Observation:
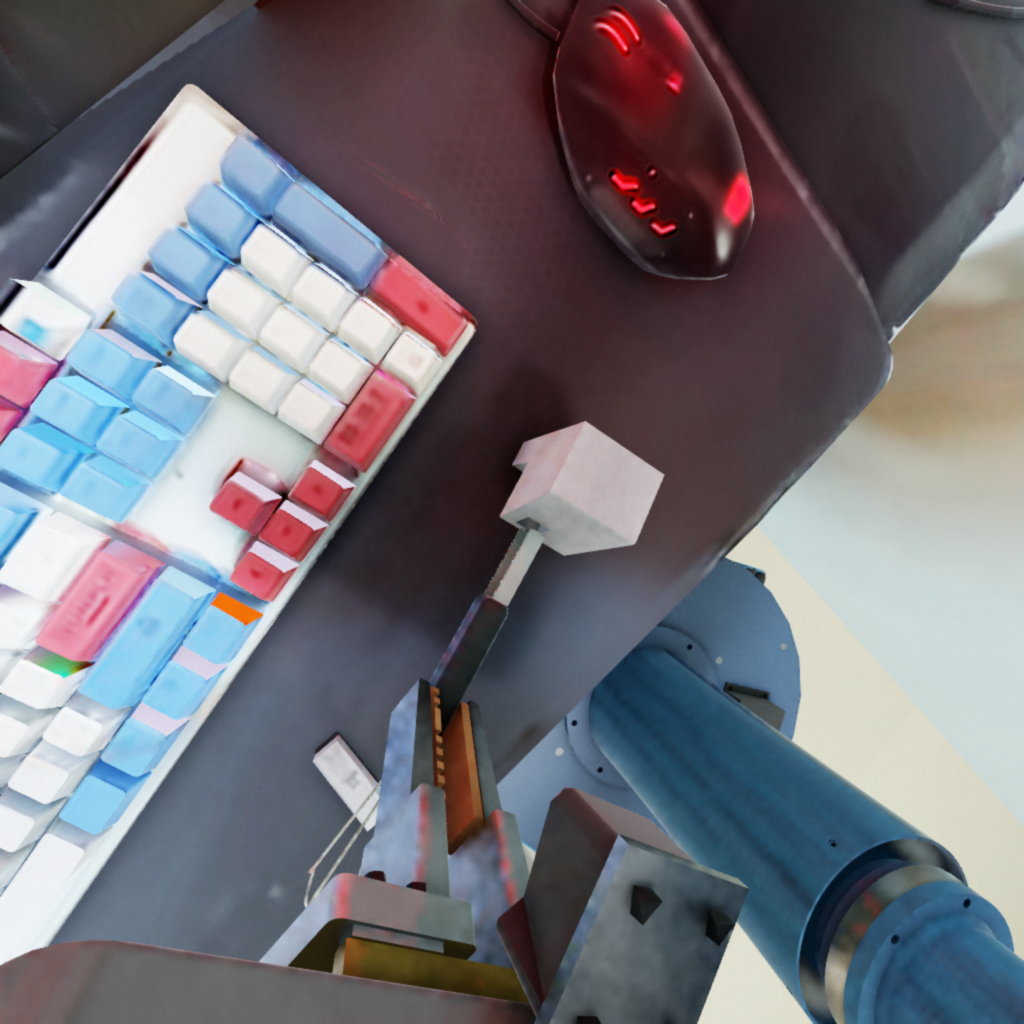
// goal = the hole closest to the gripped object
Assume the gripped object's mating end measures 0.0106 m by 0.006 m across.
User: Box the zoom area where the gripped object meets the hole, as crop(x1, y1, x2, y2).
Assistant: crop(450, 480, 600, 630)
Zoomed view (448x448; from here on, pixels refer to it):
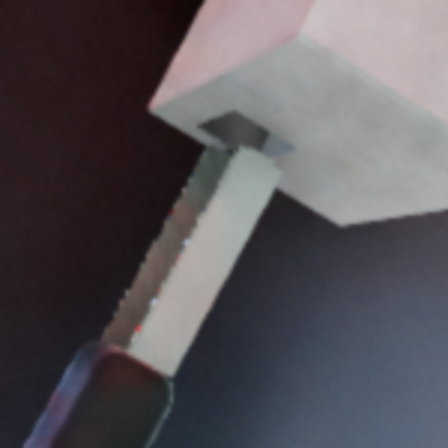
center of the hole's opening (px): [245, 137]
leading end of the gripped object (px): [247, 153]
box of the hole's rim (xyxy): [195, 110, 298, 162]
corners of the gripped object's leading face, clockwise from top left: [210, 140], [243, 141], [285, 168], [251, 165]
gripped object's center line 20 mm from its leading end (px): [163, 306]
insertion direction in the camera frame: [0.45, -0.85, 0.29]
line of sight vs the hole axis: 73 degrees
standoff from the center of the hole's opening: 2.3 mm
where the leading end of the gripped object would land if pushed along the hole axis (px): [255, 136]
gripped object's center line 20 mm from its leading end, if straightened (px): [170, 307]

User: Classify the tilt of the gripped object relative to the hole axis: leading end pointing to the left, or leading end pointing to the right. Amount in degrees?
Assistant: 2 degrees right

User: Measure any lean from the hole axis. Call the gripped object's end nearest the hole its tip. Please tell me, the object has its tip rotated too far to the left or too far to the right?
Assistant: Too far to the right.

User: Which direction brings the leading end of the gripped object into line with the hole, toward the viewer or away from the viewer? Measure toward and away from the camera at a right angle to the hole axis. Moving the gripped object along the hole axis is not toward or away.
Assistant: away

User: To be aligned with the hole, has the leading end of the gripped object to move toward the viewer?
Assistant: no

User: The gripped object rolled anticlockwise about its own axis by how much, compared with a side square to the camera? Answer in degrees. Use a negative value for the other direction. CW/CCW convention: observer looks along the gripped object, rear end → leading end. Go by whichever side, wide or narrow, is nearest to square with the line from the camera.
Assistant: -19

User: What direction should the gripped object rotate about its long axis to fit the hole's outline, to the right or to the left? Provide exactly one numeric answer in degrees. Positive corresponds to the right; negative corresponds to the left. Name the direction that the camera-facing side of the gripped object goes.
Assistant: -4

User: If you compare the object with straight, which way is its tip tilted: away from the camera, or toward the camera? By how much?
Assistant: Toward the camera, 6 degrees
